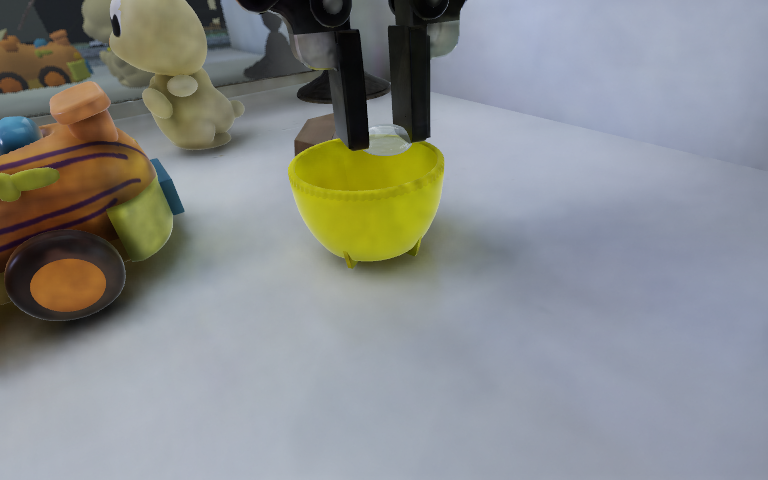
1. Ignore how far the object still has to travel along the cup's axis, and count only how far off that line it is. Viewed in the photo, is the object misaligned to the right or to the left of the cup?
Right
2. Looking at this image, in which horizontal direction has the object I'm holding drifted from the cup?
To the right.
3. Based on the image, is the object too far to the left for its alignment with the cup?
No
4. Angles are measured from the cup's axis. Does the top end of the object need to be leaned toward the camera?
No
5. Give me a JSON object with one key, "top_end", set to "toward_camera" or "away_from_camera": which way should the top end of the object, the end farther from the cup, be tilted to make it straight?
{"top_end": "away_from_camera"}
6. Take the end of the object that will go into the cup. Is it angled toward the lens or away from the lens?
Away from the lens
